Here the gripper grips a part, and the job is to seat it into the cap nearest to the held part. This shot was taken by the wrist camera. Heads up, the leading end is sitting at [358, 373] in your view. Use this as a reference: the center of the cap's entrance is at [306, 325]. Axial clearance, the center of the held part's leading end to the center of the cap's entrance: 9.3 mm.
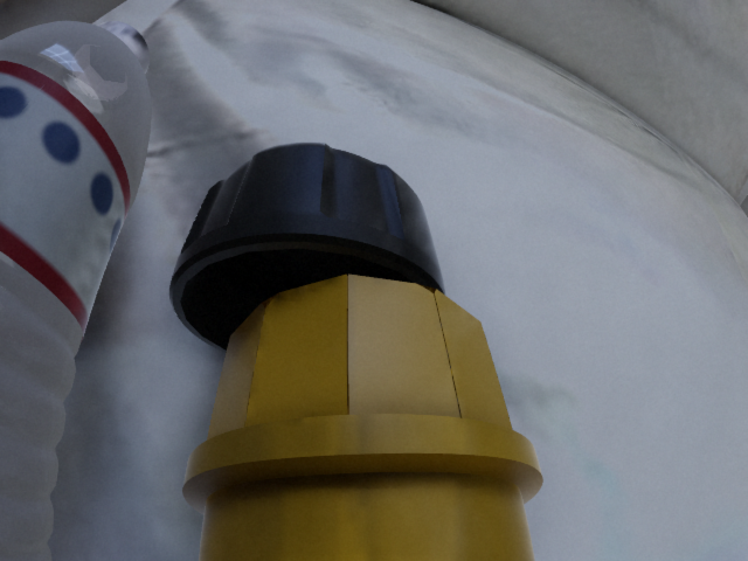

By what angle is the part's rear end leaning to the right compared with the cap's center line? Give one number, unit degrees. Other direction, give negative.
0

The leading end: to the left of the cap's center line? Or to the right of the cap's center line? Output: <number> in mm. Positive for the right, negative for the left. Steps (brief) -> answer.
Leading end at [358, 373], cap at [306, 325]
Gap along the axis ≈ 9.3 mm
Pushed straight in, it lands at [358, 326]
Its miss has a component of 51.6 px to the right
Scale that way ≈ 5.38 px/mm
Offset = 51.6 / 5.38 = 9.6 mm
Answer: +9.6

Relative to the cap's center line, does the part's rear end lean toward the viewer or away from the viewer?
Toward
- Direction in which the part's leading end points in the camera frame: [-0.05, -0.66, 0.75]
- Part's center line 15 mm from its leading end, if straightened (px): [360, 458]
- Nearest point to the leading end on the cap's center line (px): [304, 372]
